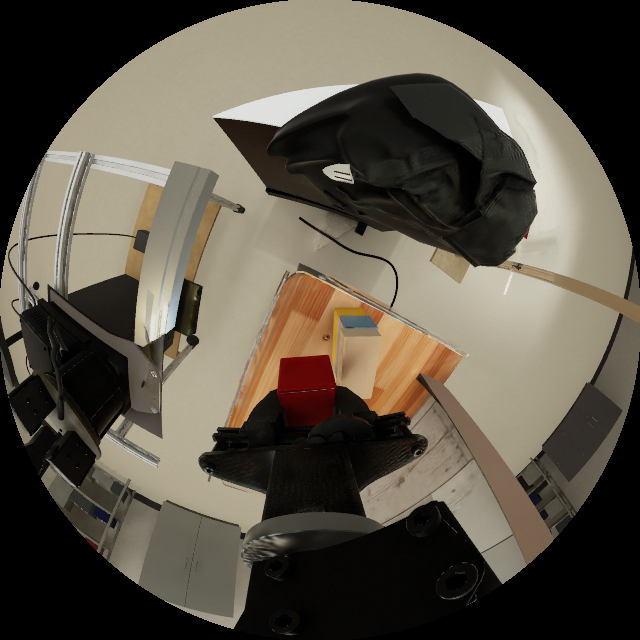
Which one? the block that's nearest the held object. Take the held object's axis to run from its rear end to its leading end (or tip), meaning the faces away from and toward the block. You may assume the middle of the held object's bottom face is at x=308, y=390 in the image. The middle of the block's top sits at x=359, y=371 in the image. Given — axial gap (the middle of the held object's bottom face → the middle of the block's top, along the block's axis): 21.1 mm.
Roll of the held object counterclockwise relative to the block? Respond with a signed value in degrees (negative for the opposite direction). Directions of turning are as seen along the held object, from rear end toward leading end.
5

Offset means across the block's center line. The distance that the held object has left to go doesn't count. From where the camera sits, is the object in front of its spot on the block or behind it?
in front

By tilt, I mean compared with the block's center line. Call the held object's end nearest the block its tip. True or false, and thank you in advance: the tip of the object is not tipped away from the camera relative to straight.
True

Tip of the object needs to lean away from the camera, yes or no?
Yes

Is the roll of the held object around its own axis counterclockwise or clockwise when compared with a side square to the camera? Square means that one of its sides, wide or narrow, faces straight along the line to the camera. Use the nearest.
counterclockwise

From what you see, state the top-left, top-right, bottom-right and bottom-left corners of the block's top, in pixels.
x=343, y=336, x=382, y=336, x=371, y=398, x=338, y=400

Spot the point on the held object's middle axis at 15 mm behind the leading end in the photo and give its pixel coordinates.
x=309, y=407

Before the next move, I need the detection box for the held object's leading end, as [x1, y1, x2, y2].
[279, 352, 331, 419]

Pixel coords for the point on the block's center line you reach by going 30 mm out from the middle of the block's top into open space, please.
x=368, y=395

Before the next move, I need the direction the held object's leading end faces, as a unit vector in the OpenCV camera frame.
[-0.08, -0.45, 0.89]

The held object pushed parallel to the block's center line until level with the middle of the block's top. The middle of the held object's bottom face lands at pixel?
x=307, y=373

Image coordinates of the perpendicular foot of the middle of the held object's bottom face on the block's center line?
x=365, y=387

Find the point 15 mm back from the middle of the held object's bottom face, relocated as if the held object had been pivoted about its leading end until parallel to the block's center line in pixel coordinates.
x=309, y=405
